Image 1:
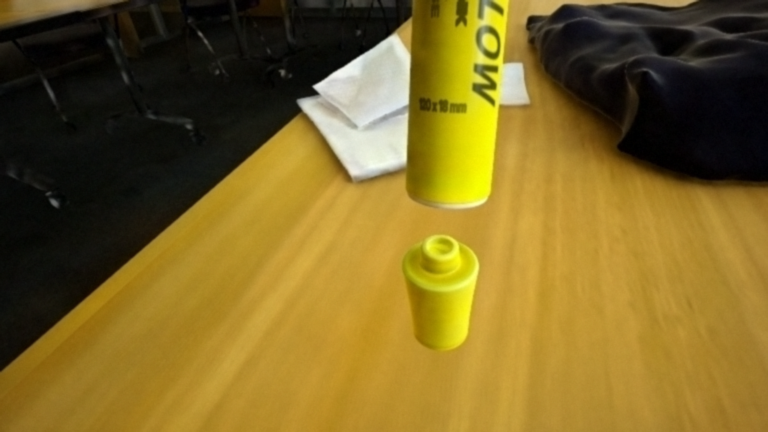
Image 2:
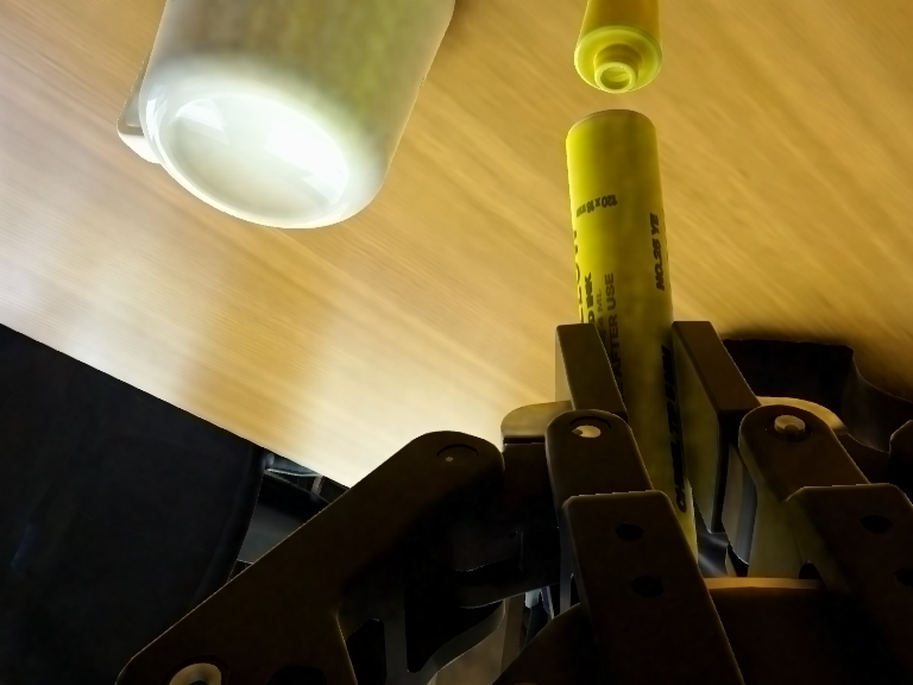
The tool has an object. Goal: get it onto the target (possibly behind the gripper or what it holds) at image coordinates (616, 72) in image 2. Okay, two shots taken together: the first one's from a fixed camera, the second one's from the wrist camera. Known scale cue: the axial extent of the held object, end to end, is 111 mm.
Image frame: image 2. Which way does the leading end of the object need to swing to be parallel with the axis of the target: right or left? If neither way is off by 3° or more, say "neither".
Right
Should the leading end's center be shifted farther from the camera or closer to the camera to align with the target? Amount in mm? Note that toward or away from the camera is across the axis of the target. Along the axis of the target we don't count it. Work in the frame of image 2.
1.9 mm closer
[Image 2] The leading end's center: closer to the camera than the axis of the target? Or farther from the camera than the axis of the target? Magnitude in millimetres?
1.9 mm farther
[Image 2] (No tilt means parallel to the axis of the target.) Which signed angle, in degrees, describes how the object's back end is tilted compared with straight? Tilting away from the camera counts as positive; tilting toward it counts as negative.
+11°
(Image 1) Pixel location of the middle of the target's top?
[439, 251]
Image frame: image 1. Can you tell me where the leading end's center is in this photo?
[446, 195]
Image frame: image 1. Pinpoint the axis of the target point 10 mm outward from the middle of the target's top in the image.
[439, 217]
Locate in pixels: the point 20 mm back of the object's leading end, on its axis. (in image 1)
[453, 101]
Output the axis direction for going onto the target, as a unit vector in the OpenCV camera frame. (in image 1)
[0.08, 0.81, 0.58]
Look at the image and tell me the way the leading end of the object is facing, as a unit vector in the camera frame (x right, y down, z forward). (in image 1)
[-0.01, 0.92, 0.38]
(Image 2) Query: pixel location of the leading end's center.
[610, 132]
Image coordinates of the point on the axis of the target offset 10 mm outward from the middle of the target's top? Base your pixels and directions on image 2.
[613, 106]
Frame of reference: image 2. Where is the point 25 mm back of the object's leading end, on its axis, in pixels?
[619, 242]
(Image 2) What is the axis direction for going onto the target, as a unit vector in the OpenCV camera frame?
[0.16, -0.85, 0.50]
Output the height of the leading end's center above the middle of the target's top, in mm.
15.3
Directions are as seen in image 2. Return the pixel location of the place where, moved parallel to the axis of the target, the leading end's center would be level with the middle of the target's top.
[615, 79]
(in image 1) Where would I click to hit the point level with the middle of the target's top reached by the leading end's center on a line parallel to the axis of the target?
[446, 248]
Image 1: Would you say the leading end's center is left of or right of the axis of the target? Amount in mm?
1.6 mm right
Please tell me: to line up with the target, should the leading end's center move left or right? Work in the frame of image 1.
Left
